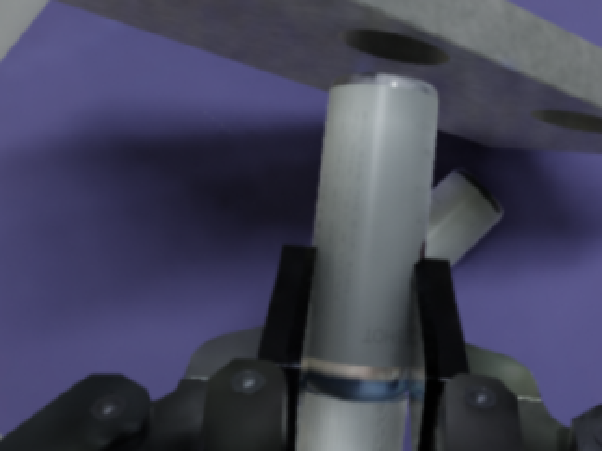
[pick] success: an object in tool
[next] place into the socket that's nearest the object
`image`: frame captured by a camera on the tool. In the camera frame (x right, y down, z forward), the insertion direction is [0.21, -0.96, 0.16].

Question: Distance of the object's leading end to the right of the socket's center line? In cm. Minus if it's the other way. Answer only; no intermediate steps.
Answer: 0.0

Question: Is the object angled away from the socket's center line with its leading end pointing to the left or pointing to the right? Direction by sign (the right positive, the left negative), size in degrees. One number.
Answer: -6.7

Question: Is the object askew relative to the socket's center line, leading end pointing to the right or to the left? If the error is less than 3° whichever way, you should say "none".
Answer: left

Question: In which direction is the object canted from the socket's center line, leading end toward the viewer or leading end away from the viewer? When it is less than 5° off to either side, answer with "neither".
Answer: neither

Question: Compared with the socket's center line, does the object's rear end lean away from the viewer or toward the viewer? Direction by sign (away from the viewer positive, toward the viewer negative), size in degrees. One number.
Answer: -1.4

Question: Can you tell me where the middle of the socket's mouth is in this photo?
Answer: [393, 47]

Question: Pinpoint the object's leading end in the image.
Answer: [385, 83]

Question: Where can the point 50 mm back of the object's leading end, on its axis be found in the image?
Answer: [362, 318]

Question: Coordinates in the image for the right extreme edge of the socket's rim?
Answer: [449, 60]

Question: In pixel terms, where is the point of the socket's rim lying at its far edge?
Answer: [390, 60]

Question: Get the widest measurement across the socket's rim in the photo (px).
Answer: 114 px

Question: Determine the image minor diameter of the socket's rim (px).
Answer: 27 px

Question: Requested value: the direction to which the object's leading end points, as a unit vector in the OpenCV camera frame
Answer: [0.10, -0.98, 0.19]

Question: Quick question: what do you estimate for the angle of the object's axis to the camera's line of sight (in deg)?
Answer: 77.9°

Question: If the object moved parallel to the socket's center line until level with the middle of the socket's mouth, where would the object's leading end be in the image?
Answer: [393, 48]
